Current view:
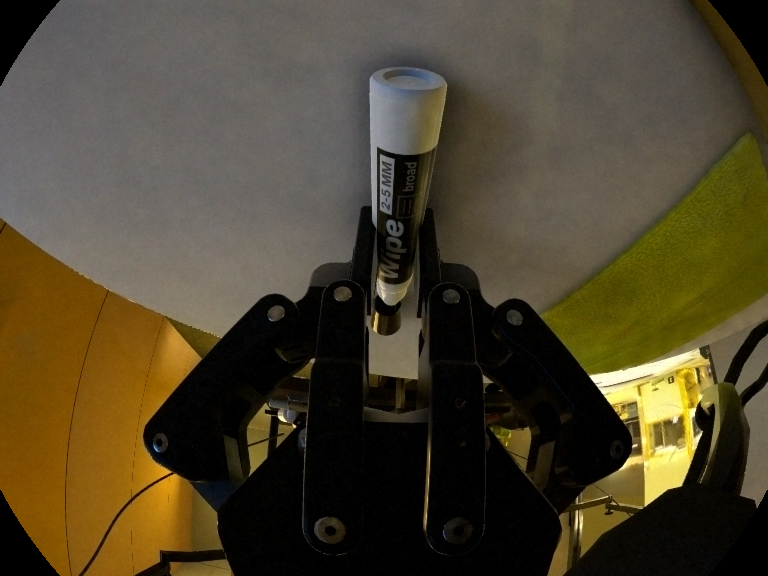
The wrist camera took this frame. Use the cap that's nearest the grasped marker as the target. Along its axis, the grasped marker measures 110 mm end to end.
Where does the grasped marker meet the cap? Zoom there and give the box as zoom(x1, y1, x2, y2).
zoom(340, 210, 460, 330)
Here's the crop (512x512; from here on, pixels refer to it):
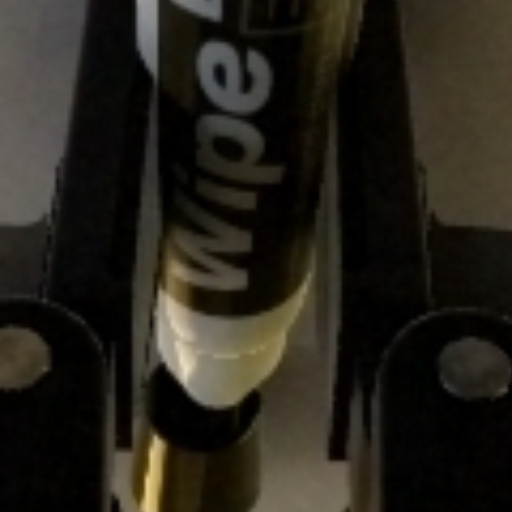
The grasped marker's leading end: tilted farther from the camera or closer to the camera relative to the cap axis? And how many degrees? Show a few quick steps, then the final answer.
If it were straight, the grasped marker would be seen about 29° from end-on
It's seen about 28° from end-on
Its back end leans 29 - 28 = 1° closer to the camera, so its leading end points farther from the camera
=> Farther, 1°
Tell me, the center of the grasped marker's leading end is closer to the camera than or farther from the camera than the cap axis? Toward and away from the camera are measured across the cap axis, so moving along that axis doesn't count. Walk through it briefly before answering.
Leading end at (217, 377), cap at (202, 399)
Gap along the axis ≈ 9.4 mm
Pushed straight in, it lands at (213, 414)
Its miss has a component of 13.4 px closer to the camera
Scale that way ≈ 6.95 px/mm
Offset = 13.4 / 6.95 = 1.9 mm
=> Closer
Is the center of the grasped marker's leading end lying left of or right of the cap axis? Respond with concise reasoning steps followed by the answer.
Leading end at (217, 377), cap at (202, 399)
Gap along the axis ≈ 9.4 mm
Pushed straight in, it lands at (213, 414)
Its miss has a component of 12.9 px right
Scale that way ≈ 7.87 px/mm
Offset = 12.9 / 7.87 = 1.6 mm
=> Right
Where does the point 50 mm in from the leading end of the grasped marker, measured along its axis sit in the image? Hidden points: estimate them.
(241, 107)
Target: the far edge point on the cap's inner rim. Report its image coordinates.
(206, 349)
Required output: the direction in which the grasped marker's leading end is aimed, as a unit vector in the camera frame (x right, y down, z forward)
[-0.02, 0.50, 0.87]
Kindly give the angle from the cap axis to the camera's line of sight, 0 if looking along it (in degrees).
28°
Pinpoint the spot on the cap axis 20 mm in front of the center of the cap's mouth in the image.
(208, 316)
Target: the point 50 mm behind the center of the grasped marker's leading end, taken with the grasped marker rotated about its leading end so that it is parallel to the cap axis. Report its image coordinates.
(244, 99)
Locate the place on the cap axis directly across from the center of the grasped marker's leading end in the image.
(205, 362)
